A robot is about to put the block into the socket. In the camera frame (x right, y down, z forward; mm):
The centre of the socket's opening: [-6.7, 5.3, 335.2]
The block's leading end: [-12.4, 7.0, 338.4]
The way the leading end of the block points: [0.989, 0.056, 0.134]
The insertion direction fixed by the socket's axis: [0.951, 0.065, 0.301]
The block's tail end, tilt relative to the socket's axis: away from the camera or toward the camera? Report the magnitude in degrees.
away, 10°

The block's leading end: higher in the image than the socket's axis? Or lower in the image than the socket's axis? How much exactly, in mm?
lower, 2 mm

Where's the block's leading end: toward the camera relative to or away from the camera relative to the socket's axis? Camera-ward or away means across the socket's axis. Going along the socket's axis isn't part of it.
away

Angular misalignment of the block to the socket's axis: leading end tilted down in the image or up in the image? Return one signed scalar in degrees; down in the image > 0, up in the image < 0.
0
